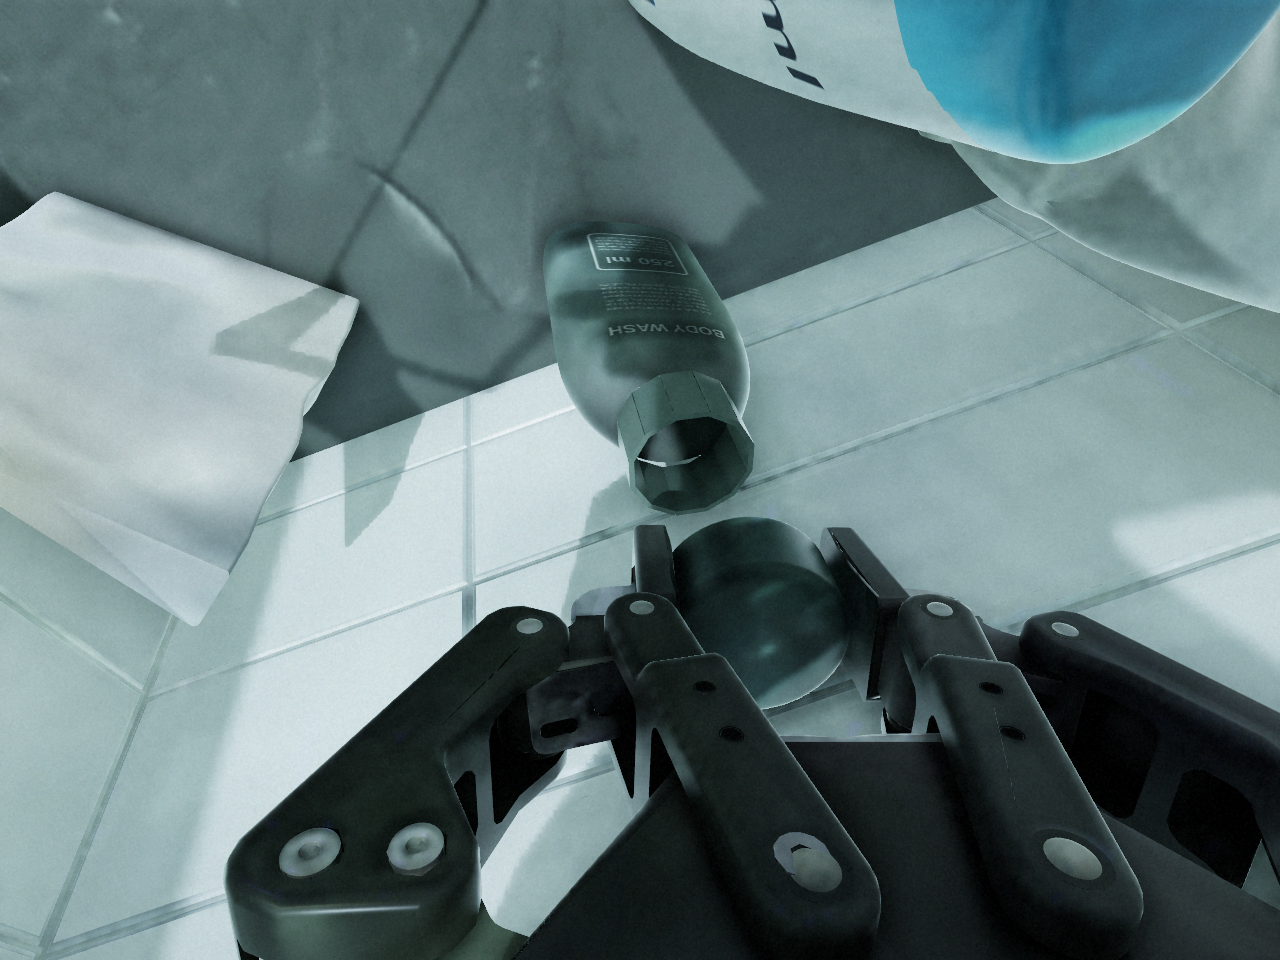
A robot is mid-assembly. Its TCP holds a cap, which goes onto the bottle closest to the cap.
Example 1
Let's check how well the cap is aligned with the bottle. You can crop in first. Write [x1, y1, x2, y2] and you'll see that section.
[560, 370, 940, 750]
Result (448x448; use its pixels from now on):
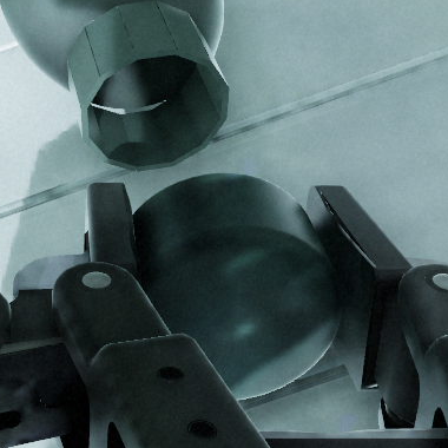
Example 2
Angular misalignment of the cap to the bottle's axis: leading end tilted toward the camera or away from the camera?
Away
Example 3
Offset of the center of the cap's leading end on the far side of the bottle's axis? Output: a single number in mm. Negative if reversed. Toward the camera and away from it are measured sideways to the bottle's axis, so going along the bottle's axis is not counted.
10.9
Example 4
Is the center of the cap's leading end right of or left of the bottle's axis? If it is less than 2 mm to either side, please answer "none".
none
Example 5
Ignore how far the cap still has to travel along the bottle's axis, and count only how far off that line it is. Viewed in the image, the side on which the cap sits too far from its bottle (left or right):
Right
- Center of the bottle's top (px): (155, 113)
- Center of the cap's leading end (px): (215, 249)
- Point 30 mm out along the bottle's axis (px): (193, 210)
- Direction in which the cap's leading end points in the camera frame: [-0.04, -0.41, 0.91]
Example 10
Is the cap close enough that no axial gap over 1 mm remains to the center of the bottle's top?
No
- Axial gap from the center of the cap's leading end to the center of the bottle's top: 31.7 mm
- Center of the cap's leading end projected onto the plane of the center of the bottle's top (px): (173, 146)
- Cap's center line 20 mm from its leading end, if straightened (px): (248, 332)
